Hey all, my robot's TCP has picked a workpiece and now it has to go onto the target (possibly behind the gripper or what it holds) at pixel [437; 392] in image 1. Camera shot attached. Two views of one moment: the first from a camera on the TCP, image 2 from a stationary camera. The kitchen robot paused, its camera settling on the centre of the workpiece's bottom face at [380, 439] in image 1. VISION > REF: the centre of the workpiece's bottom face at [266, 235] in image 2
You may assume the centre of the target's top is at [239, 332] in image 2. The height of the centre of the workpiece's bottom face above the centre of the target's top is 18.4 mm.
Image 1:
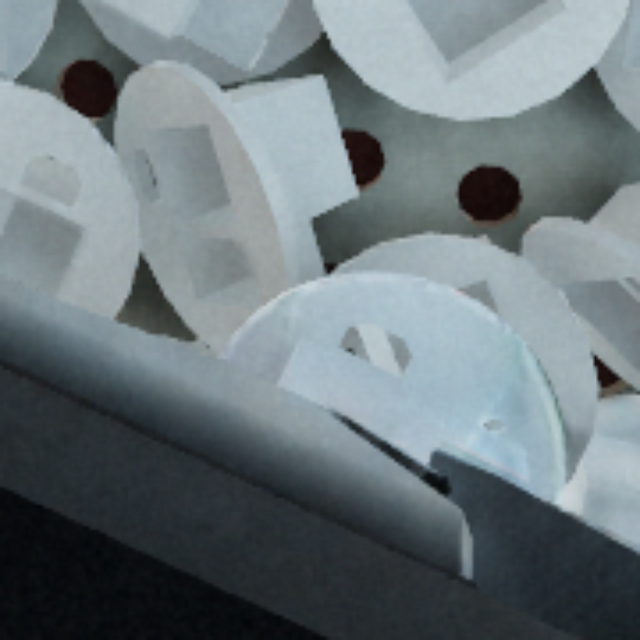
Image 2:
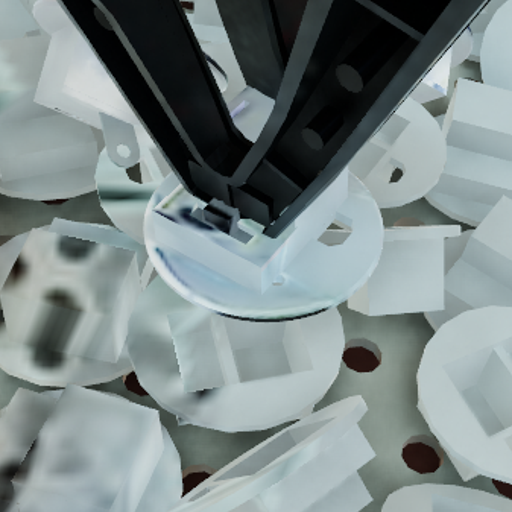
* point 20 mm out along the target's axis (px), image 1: [436, 473]
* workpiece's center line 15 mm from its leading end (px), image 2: [266, 159]
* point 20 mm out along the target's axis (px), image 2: [244, 253]
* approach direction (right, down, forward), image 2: [-0.24, 0.55, 0.80]
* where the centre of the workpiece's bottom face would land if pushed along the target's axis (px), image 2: [259, 308]
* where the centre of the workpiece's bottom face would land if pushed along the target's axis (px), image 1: [388, 368]

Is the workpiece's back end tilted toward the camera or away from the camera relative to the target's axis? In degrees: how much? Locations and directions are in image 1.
away, 4°

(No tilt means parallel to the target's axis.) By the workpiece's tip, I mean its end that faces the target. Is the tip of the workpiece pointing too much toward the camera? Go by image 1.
Yes

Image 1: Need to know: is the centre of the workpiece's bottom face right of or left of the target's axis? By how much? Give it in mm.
left, 5.3 mm

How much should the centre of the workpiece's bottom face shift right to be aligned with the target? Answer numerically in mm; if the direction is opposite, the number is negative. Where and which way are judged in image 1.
5.3

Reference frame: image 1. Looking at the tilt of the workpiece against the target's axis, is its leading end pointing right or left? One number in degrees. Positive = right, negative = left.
1

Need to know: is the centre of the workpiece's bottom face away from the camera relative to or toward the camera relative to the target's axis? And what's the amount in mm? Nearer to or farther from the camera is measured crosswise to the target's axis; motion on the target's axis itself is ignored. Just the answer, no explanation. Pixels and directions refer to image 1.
toward, 2.1 mm
